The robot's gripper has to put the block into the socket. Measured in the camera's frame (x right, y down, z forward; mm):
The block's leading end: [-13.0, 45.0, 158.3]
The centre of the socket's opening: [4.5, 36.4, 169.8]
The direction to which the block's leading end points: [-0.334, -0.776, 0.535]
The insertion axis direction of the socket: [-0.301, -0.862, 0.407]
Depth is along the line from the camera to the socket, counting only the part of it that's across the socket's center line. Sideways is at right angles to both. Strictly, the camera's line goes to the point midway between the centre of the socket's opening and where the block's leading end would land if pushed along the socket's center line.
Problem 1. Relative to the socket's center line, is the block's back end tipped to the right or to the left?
right

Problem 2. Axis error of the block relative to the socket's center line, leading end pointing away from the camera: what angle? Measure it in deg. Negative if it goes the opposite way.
9

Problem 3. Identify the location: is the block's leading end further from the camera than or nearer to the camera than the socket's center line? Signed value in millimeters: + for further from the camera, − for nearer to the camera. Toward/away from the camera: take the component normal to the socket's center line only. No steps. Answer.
-7.4

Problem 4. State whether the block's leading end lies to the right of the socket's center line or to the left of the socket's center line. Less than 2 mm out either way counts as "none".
left
